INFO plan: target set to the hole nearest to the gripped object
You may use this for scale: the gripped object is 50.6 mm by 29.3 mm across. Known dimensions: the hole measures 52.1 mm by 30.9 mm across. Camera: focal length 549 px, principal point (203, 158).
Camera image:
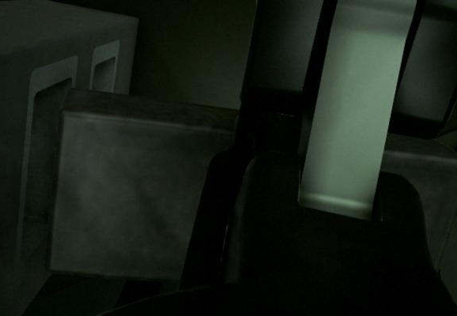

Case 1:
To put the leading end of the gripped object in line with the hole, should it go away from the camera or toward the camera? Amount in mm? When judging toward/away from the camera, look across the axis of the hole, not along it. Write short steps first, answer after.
Leading end at (55, 176), hole at (46, 168)
Gap along the axis ≈ 3.3 mm
Pushed straight in, it lands at (44, 174)
Its miss has a component of 0.5 px toward the camera
Scale that way ≈ 1.04 px/mm
Offset = 0.5 / 1.04 = 0.5 mm
Final answer: away, 0.5 mm
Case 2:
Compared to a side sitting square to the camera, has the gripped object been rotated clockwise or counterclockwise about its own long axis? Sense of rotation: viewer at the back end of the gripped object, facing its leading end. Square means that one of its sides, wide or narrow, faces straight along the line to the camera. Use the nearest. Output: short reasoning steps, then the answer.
Across its leading end, its midline runs from (48, 250) to (63, 95)
Square to the camera, that would run from (45, 259) to (65, 94)
So it's rolled about 21° counterclockwise
Final answer: counterclockwise
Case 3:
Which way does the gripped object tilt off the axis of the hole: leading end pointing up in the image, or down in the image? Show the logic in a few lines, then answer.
Leading end at (55, 176)
50 mm back along its center line: (217, 193)
If it were straight, that would be at (219, 210)
The difference has a component of 16.1 px up in the image
At about 3.27 px/mm, that's 16.1 / 3.27 = 4.9 mm
Its back end leans asin(4.9 / 50) = 6° that way, so its leading end points down in the image
Final answer: down
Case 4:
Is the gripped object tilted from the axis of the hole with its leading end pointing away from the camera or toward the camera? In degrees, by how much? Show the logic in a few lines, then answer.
If it were straight, the gripped object would be seen about 73° from end-on
It's seen about 86° from end-on
Its back end leans 86 - 73 = 13° away from the camera, so its leading end points toward the camera
Final answer: toward, 13 degrees
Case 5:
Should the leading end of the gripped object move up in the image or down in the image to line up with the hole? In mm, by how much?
up, 1.9 mm
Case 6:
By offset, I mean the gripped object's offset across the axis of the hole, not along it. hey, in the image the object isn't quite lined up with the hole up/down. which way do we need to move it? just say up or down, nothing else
up
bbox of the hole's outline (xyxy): [19, 75, 72, 268]
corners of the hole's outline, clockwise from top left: (34, 93), (72, 75), (56, 224), (19, 268)
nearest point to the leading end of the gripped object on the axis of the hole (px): (57, 170)
